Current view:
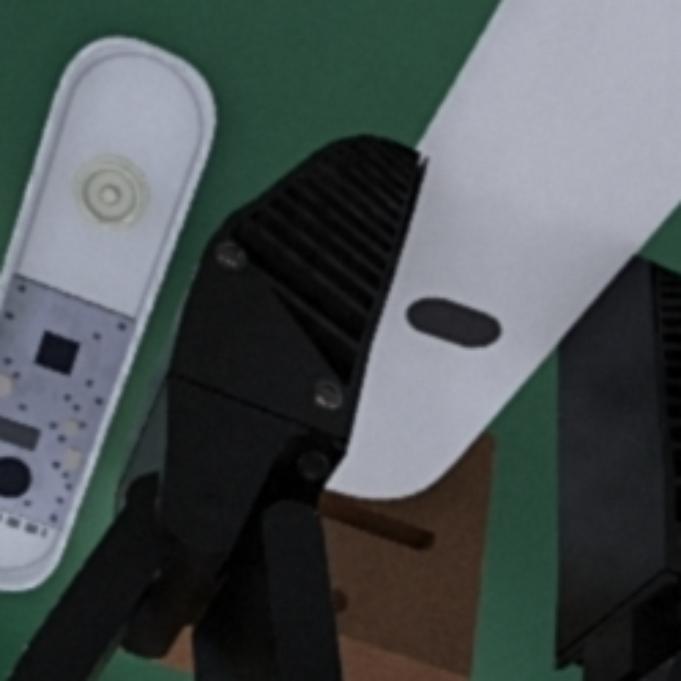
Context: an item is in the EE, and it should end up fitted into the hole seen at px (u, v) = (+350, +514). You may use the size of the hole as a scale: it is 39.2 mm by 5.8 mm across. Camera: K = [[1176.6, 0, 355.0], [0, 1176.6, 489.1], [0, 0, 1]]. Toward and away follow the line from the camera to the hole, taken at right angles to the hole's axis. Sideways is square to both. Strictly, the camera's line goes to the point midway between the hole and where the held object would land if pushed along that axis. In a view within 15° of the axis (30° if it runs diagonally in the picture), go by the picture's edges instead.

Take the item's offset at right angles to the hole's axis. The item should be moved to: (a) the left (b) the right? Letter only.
b
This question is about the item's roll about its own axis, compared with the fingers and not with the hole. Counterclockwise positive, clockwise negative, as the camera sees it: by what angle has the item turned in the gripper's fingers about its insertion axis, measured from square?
5.6°
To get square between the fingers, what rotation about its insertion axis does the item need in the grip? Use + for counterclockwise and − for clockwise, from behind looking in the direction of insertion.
-5.6°
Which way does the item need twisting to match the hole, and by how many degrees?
Clockwise, 4.7°
